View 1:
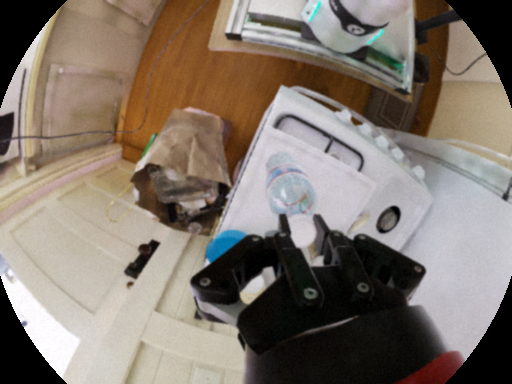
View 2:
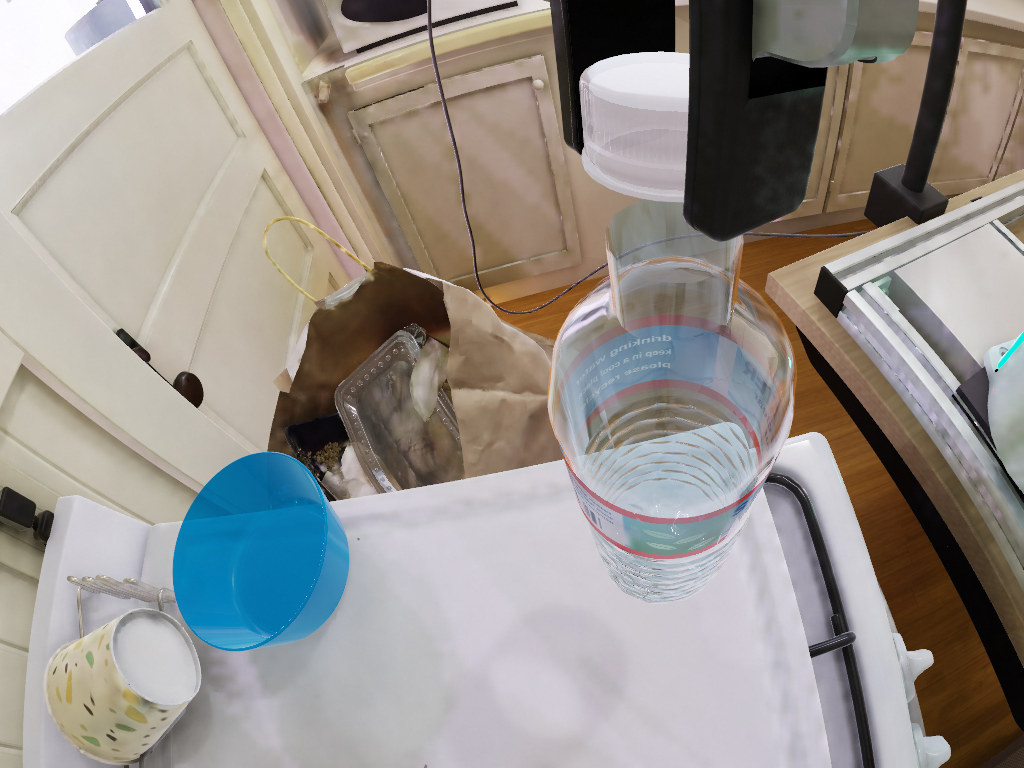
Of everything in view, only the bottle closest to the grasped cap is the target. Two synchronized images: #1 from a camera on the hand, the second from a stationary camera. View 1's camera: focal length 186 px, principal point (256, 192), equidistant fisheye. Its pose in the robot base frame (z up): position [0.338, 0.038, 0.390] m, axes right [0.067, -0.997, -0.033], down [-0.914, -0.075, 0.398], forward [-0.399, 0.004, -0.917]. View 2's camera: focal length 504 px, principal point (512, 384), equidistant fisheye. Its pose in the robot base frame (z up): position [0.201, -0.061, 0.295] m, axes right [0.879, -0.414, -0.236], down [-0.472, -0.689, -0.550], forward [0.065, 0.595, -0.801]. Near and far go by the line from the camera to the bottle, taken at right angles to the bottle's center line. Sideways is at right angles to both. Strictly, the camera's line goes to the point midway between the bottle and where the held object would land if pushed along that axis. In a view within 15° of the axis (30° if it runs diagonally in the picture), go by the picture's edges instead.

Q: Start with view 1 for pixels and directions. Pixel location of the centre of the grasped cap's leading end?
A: (299, 227)
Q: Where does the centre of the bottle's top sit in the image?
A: (299, 221)
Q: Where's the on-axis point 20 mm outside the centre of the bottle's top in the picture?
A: (303, 233)
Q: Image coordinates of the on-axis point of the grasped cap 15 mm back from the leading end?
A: (301, 235)
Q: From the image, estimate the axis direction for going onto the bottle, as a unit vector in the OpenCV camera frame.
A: [0.03, -0.40, 0.92]
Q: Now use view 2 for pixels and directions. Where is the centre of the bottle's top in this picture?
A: (673, 234)
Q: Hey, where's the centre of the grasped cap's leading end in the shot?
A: (668, 157)
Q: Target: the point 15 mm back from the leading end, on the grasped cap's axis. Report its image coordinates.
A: (668, 71)
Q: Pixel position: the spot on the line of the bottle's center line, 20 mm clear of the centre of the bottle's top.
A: (669, 133)
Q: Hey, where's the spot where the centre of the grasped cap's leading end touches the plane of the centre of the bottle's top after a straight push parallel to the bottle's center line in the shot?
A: (671, 221)
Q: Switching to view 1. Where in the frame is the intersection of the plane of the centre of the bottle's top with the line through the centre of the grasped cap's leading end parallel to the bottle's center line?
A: (296, 219)
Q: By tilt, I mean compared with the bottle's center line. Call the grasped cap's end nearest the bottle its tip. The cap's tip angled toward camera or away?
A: away
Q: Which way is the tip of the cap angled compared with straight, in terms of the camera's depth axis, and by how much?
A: Away from the camera, 6°
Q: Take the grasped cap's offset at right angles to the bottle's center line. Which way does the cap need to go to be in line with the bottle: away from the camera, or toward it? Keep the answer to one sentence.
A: It needs to go away from the camera.
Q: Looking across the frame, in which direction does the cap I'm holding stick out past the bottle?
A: To the left.
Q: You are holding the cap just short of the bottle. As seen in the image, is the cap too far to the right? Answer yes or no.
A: No
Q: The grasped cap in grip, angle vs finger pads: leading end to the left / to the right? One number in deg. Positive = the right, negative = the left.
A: 0
